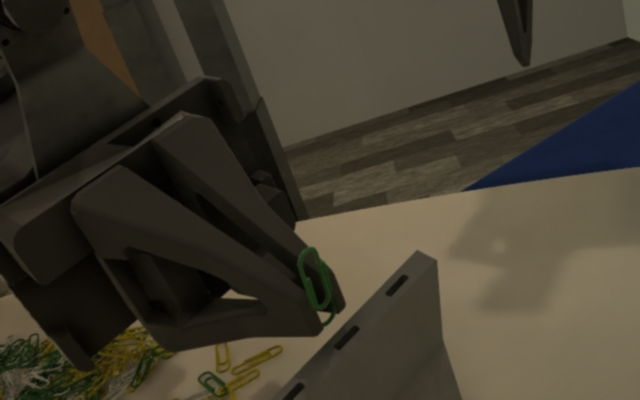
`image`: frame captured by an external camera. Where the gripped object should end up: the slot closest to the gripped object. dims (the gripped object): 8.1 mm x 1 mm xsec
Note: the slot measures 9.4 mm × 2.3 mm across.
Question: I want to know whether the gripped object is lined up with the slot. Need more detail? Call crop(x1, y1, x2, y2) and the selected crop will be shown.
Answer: crop(270, 250, 400, 380)
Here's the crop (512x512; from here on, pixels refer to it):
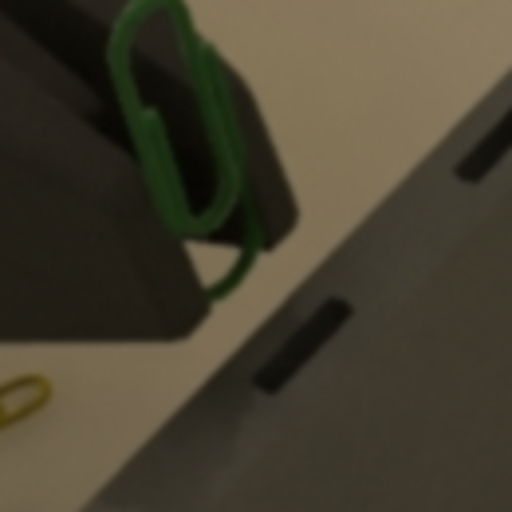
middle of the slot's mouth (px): x=303, y=345
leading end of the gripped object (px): x=233, y=286
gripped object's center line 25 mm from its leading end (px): x=158, y=41
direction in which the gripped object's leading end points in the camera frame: [0.20, 0.74, 0.64]
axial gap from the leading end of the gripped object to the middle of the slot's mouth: 5.7 mm
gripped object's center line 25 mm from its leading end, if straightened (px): x=169, y=47
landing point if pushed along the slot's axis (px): x=246, y=334
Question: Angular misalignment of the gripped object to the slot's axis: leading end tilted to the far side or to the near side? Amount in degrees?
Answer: near side, 2°
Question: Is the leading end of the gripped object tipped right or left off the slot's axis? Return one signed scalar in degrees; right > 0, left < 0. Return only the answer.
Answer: 1
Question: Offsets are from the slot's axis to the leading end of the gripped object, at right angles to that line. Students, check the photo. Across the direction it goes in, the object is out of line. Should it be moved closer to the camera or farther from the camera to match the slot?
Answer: Closer
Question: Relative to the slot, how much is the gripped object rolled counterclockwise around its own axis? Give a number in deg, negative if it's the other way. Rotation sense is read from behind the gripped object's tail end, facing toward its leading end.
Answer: 1
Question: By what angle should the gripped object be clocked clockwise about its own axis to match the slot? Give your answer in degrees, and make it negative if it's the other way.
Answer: 1
